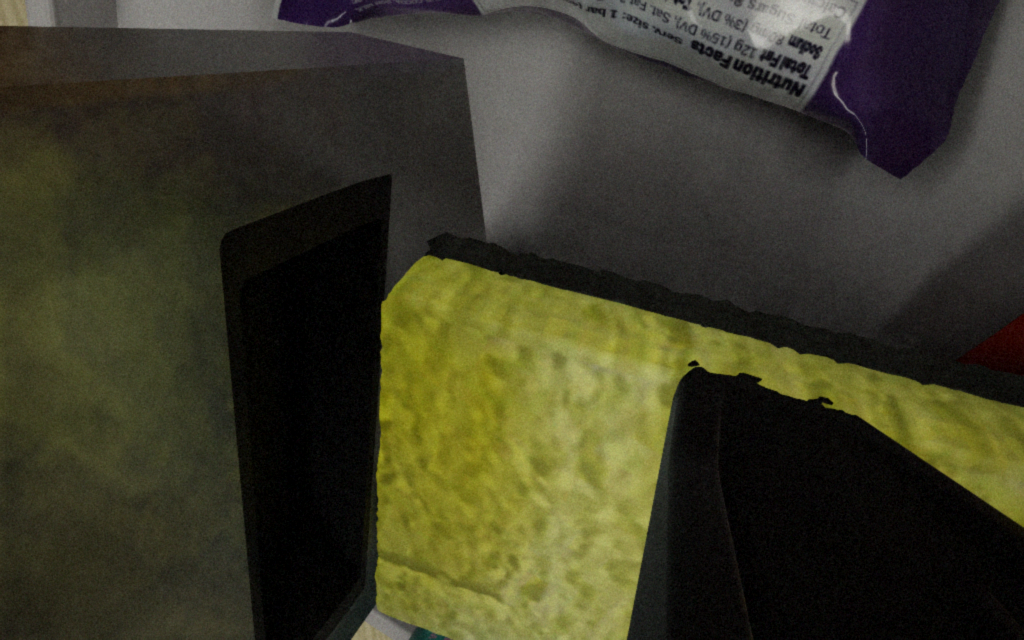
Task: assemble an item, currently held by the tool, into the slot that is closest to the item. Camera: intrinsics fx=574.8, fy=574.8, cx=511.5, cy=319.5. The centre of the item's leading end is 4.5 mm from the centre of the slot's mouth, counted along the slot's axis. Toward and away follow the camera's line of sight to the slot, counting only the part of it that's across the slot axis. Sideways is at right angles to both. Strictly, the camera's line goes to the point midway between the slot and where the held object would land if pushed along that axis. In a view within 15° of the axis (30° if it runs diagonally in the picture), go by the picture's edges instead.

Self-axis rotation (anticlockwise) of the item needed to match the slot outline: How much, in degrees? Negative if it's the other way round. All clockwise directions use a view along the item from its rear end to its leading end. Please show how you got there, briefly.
Across its leading end, its midline runs from [367, 481] to [415, 405]
Matched to the slot, that would run from [367, 478] to [415, 407]
So it's rolled about 4° anticlockwise
So: -4
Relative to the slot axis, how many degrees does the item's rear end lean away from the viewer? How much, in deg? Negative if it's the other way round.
5
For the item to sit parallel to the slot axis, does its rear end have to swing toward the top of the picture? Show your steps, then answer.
Leading end at [393, 440]
30 mm back along its center line: [568, 494]
If it were straight, that would be at [561, 514]
The difference has a component of 21.3 px toward the top of the picture
At about 6.62 px/mm, that's 21.3 / 6.62 = 3.2 mm
Its rear end leans asin(3.2 / 30) = 6° that way, so its leading end points toward the bottom of the picture
So: No
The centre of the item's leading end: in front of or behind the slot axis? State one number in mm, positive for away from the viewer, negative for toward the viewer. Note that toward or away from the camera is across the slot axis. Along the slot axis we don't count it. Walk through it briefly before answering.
Leading end at [393, 440], slot at [320, 479]
Gap along the axis ≈ 4.5 mm
Pushed straight in, it lands at [370, 430]
Its miss has a component of 21.9 px away from the viewer
Scale that way ≈ 2.64 px/mm
Offset = 21.9 / 2.64 = 8.3 mm
So: 8.3
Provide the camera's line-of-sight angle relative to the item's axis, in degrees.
74 deg
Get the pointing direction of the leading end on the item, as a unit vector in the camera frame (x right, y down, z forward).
[-0.95, -0.26, 0.15]
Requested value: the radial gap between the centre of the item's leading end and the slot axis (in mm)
12.9 mm
